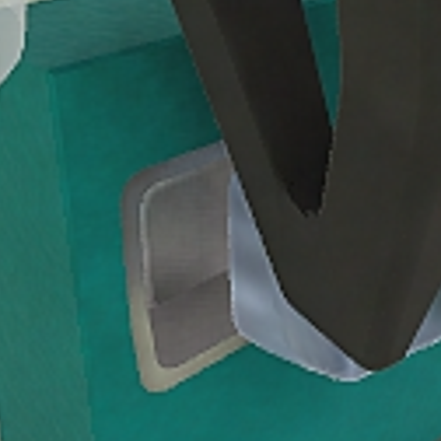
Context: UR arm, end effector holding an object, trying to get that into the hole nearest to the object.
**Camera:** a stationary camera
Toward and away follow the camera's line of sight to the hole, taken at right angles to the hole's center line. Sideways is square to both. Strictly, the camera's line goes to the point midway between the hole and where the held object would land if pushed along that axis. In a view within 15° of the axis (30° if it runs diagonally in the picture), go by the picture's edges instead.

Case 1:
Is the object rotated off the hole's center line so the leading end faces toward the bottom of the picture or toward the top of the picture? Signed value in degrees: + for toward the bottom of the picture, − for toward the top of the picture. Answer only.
2
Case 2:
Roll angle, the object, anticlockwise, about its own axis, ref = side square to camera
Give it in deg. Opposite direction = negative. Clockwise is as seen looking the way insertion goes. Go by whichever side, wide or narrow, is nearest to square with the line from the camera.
29
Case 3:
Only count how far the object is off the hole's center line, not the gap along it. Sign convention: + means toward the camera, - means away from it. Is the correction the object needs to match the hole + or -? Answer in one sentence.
The correction is +.
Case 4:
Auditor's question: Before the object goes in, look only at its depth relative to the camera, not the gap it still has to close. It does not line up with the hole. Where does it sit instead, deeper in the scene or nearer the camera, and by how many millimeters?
Deeper in the scene, 4.0 mm
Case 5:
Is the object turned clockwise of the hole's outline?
Yes.
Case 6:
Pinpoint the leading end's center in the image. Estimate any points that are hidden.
[293, 230]
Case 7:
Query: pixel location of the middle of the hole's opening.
[234, 248]
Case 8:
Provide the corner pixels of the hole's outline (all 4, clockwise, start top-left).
[135, 191], [307, 126], [313, 294], [155, 378]
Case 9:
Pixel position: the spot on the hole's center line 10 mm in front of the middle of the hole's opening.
[301, 280]
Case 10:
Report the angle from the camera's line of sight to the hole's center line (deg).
46°
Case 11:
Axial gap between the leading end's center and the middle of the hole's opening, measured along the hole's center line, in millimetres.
2.6 mm
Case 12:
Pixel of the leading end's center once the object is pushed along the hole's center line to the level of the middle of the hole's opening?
[276, 222]
